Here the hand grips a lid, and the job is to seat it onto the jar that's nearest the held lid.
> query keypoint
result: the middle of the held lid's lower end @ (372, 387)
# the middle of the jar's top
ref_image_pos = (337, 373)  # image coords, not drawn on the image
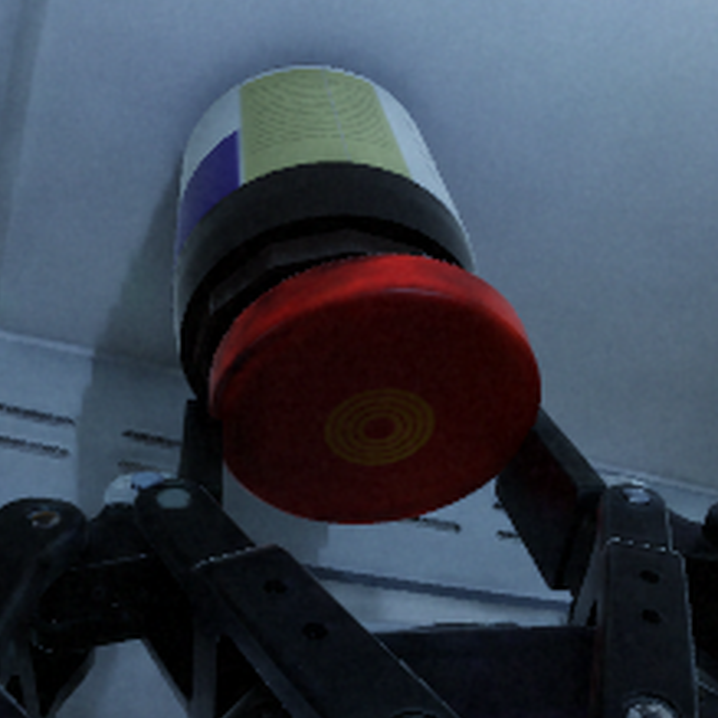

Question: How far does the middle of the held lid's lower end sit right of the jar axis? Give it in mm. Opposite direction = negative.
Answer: 6.4
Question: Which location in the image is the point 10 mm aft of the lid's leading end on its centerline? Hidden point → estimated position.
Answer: (378, 424)
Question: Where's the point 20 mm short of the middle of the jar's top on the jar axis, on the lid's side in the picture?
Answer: (347, 446)
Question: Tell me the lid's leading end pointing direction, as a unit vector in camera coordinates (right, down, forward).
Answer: [0.02, -0.72, 0.69]
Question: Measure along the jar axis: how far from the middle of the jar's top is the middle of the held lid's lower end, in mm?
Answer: 4.5 mm
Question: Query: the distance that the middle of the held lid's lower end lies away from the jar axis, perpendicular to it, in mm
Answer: 6.5 mm
